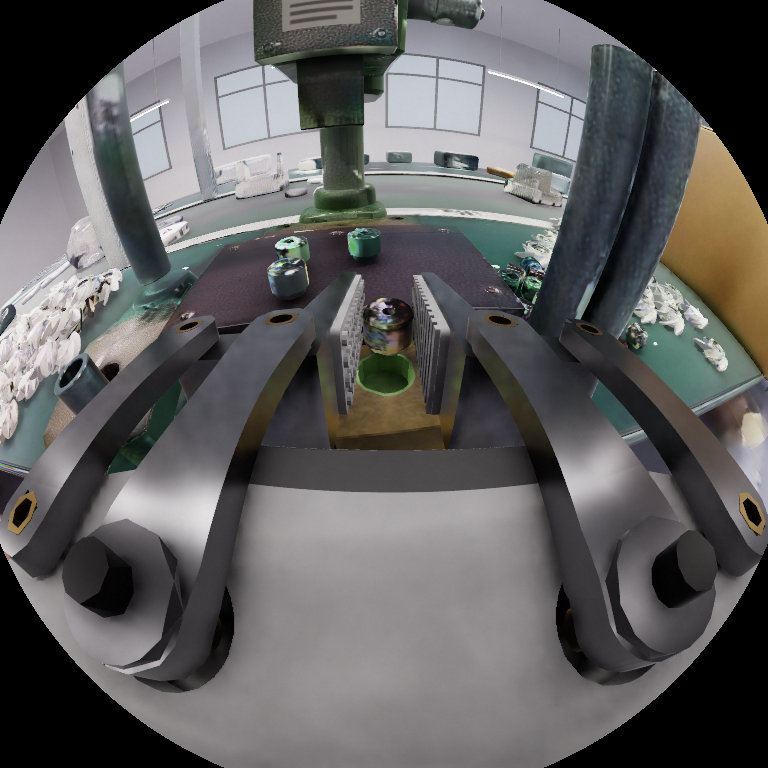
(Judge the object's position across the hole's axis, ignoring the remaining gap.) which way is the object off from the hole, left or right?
right

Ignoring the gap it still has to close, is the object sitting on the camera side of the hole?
No

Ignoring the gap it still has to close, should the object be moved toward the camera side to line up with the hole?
Yes

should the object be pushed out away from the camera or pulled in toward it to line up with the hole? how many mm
pulled in toward the camera, 11 mm
